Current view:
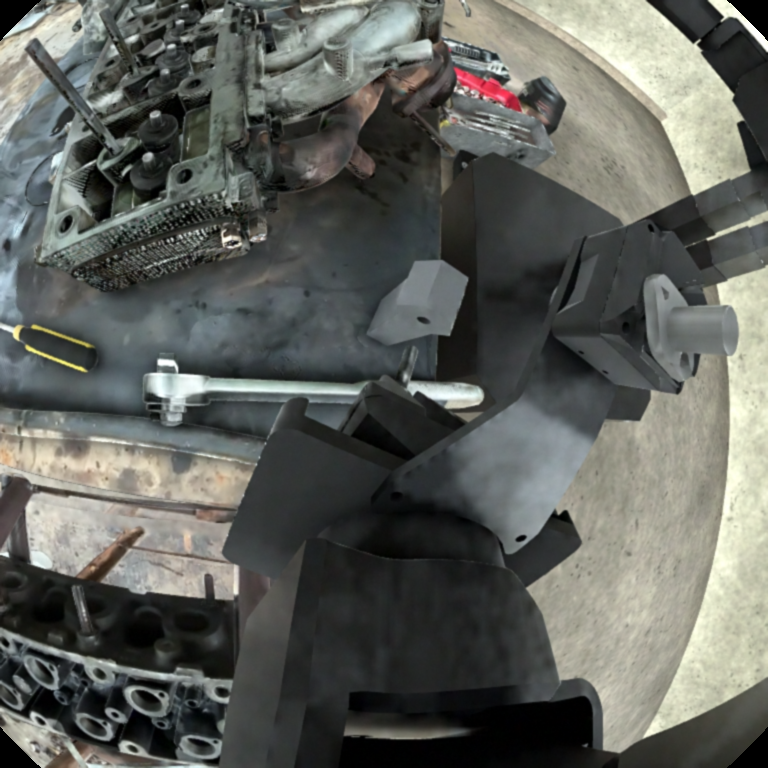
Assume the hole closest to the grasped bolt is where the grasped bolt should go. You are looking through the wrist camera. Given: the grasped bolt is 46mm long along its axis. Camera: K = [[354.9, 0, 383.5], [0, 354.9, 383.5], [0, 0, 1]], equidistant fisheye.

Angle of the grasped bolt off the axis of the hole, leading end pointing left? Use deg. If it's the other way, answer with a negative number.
3

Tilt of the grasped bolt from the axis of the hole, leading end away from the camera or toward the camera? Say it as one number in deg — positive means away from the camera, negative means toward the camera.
25

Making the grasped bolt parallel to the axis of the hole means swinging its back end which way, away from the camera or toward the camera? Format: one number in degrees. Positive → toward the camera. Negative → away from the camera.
-25

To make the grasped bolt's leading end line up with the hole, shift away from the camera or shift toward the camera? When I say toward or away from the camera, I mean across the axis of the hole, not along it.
Toward
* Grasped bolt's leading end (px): (411, 350)
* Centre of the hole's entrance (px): (423, 320)
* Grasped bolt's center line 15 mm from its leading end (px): (405, 368)
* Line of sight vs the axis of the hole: 66 deg
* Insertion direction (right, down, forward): [0.37, -0.91, 0.20]
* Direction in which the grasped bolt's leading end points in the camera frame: [0.26, -0.75, 0.60]
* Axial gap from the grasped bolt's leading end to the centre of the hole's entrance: 18.5 mm
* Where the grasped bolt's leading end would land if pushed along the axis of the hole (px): (422, 322)
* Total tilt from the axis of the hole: 25 deg
